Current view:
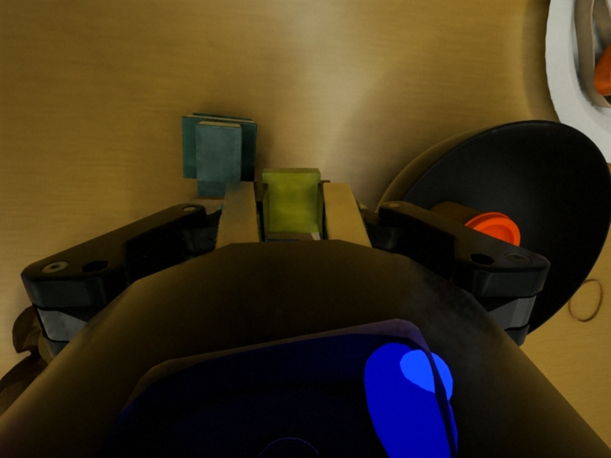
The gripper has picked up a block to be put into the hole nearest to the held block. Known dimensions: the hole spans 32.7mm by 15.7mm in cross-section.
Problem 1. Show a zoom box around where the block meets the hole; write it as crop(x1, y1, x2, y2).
crop(240, 140, 400, 300)
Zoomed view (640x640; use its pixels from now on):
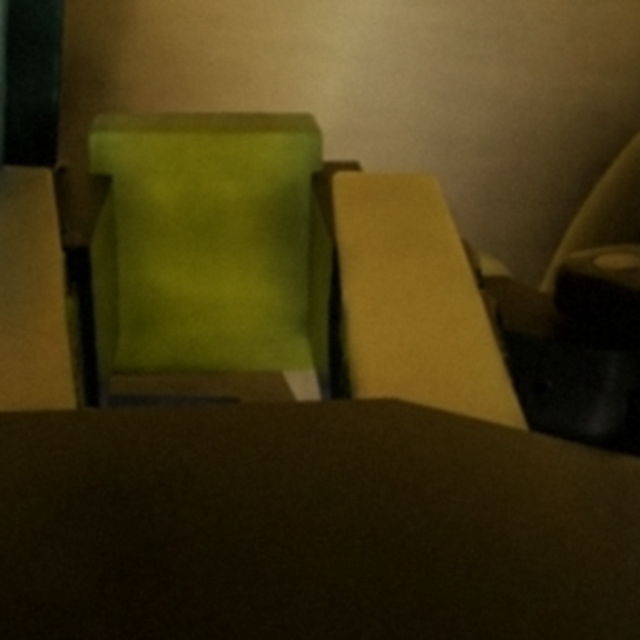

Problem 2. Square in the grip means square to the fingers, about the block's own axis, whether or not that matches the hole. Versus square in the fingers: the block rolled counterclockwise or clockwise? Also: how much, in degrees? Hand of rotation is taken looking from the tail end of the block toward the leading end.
0°

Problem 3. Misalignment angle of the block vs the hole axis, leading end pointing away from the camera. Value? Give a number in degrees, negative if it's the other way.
0

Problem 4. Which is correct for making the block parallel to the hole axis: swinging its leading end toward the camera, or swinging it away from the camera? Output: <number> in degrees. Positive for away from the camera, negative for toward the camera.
0

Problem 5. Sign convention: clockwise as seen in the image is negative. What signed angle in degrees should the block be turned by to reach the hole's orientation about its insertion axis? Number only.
8

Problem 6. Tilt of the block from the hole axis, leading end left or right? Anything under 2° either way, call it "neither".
Right

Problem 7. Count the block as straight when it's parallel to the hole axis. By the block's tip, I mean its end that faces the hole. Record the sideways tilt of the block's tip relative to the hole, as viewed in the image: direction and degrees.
Right, 5°

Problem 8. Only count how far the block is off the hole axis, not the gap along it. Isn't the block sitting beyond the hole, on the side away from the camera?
Yes

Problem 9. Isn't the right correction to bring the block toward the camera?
Yes

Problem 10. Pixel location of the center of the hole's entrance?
[126, 418]

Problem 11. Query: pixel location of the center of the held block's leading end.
[207, 361]

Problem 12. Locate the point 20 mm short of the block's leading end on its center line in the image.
[205, 218]

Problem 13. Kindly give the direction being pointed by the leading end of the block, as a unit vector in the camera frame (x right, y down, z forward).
[0.00, 0.93, 0.36]

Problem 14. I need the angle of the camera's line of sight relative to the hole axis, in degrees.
66°

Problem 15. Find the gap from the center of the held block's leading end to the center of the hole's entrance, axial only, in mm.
4.7 mm

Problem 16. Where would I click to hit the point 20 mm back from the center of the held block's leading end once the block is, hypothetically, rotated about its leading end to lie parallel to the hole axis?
[220, 218]

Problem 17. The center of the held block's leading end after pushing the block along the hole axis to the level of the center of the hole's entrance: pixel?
[205, 393]

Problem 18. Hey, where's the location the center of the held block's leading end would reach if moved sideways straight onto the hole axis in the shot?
[128, 384]

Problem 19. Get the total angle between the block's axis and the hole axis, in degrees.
5°
